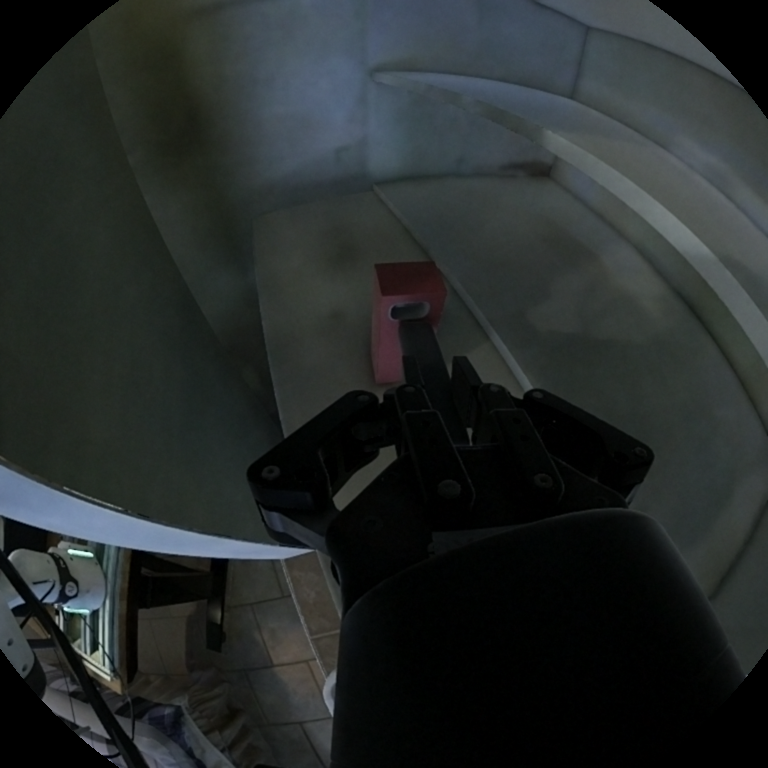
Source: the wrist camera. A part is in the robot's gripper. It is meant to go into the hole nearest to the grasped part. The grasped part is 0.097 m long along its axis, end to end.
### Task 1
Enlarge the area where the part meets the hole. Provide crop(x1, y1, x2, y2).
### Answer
crop(320, 270, 490, 440)
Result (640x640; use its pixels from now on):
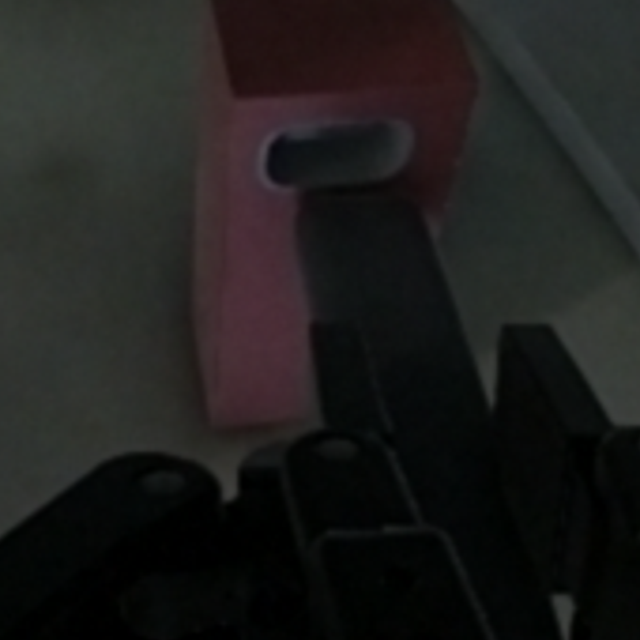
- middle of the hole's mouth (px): (336, 155)
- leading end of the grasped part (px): (354, 215)
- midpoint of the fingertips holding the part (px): (430, 389)
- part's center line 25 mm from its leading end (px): (381, 311)
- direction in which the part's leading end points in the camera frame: [-0.11, -0.75, 0.65]
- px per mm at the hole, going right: 5.8
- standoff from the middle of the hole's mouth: 2.6 mm
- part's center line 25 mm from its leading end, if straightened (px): (385, 328)
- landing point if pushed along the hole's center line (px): (351, 204)
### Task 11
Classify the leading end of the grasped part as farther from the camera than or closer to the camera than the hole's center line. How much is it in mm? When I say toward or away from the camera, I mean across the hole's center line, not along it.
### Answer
14.1 mm farther
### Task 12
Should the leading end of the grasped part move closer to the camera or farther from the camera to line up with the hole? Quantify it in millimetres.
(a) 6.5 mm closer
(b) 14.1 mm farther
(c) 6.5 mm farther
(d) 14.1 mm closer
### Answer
d
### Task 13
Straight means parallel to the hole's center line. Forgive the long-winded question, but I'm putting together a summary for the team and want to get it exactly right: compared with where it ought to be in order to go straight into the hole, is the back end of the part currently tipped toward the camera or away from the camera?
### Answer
Toward
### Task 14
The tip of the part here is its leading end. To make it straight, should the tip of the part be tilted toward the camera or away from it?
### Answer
The tip should be tilted 11° toward the camera.
